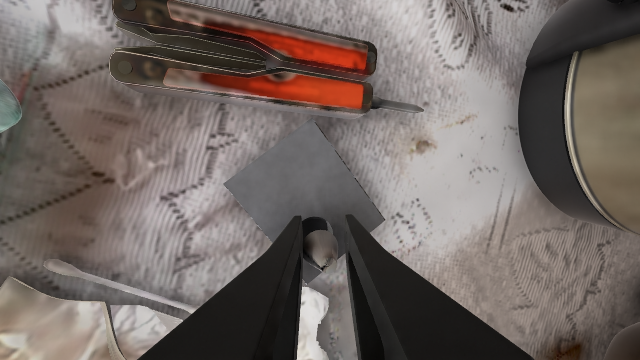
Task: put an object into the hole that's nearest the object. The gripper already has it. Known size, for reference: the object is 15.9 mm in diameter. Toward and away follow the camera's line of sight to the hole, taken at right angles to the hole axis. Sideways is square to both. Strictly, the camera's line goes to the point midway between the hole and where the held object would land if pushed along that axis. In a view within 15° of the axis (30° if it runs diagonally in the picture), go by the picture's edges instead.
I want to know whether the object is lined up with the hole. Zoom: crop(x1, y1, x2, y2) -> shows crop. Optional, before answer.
crop(270, 170, 370, 270)
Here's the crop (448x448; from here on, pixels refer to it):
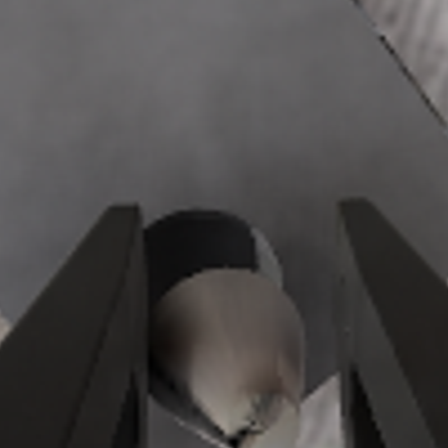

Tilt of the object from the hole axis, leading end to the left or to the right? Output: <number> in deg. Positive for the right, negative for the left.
1

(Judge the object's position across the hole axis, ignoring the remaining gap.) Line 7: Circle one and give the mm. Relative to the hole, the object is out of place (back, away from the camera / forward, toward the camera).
Back, away from the camera, 3 mm

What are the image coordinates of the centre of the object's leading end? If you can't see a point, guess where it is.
(223, 349)

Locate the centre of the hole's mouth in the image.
(197, 295)

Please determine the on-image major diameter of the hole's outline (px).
178

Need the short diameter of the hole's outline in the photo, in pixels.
168

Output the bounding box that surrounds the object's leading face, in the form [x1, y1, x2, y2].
[138, 267, 304, 430]

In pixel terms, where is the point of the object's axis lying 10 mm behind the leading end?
(245, 390)

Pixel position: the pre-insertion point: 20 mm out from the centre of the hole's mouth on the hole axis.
(238, 360)

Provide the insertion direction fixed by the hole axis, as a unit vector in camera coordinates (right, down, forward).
[-0.19, -0.08, 0.98]

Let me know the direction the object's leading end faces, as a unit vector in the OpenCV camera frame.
[-0.19, -0.11, 0.97]

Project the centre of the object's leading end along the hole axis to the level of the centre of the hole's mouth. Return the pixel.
(206, 323)
